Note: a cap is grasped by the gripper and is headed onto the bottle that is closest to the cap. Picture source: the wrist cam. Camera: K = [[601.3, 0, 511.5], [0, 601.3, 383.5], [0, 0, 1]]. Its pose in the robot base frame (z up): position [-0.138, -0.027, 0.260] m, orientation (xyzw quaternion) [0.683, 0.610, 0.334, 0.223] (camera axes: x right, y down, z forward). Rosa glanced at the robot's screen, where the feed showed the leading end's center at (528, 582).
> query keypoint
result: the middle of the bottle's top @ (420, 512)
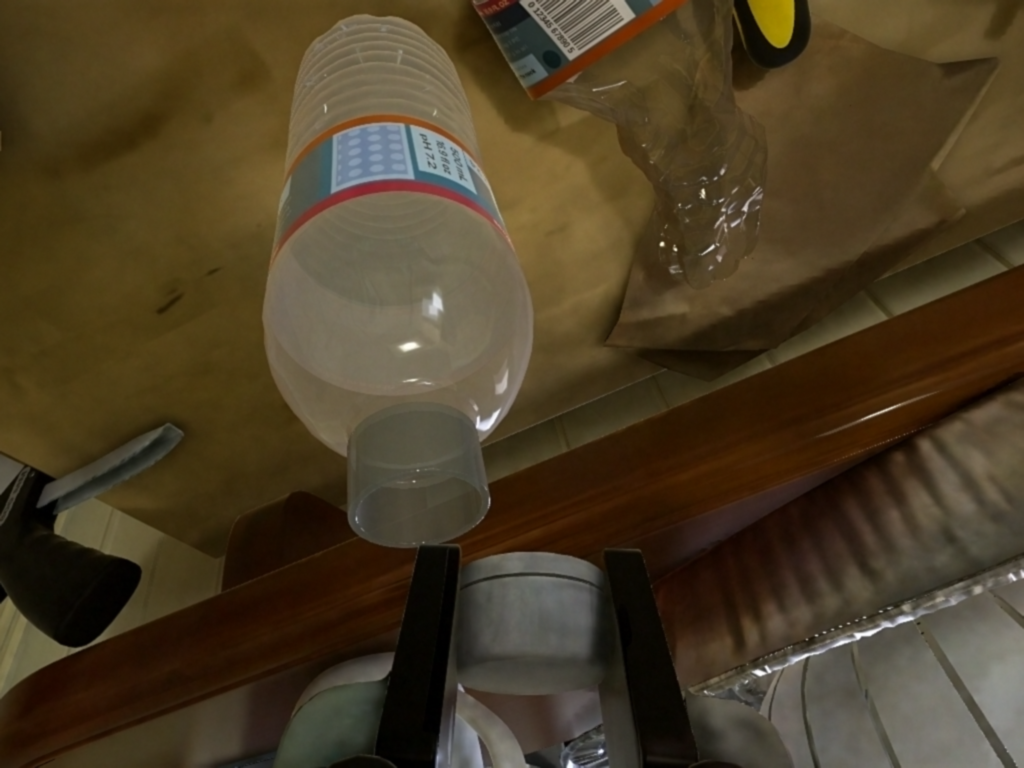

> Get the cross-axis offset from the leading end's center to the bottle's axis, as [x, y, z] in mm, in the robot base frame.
[-3.1, -16.9, 0.0]
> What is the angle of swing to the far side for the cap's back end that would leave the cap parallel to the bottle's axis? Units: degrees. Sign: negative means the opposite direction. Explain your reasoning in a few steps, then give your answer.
Leading end at (528, 582)
10 mm back along its center line: (529, 642)
If it were straight, that would be at (541, 640)
The difference has a component of 1.6 px to the far side
At about 2.31 px/mm, that's 1.6 / 2.31 = 0.7 mm
Its back end leans asin(0.7 / 10) = 4° that way, so its leading end points to the near side
So: -4
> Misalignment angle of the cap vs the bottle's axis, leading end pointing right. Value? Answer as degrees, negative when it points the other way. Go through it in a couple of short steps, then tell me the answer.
Leading end at (528, 582)
10 mm back along its center line: (529, 642)
If it were straight, that would be at (541, 640)
The difference has a component of 11.3 px left
At about 6.17 px/mm, that's 11.3 / 6.17 = 1.8 mm
Its back end leans asin(1.8 / 10) = 10° that way, so its leading end points right
So: 10
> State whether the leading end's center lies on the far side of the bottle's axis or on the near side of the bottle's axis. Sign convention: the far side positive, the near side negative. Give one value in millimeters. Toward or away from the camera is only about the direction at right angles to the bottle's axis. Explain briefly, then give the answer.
Leading end at (528, 582), bottle at (420, 512)
Gap along the axis ≈ 15.6 mm
Pushed straight on, it lands at (511, 505)
Its miss has a component of 8.8 px to the far side
Scale that way ≈ 2.89 px/mm
Offset = 8.8 / 2.89 = 3.0 mm
So: 3.0
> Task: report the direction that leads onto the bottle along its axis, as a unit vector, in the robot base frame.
[0.00, 0.00, -1.00]
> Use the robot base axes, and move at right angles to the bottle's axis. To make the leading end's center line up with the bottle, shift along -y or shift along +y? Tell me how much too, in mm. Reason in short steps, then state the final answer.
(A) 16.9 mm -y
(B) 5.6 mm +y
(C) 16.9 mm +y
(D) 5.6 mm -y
Move right ≈ -16.9 mm, along [0.00, 1.00, 0.00]
Move to the far side ≈ -3.1 mm, along [1.00, 0.00, 0.00]
y: -16.9 × 1.0 + -3.1 × 0.0 = -16.9 mm
So: A
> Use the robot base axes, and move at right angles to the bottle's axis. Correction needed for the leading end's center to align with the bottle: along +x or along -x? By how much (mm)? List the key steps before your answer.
Move right ≈ -16.9 mm, along [0.00, 1.00, 0.00]
Move to the far side ≈ -3.1 mm, along [1.00, 0.00, 0.00]
x: -16.9 × 0.0 + -3.1 × 1.0 = -3.1 mm
So: -x, 3.1 mm
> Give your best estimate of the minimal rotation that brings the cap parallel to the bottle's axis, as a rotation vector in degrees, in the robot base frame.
[-11, -4, 0]
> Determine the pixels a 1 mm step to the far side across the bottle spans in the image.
3.0
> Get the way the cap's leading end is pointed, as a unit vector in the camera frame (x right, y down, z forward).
[0.00, -0.77, 0.63]
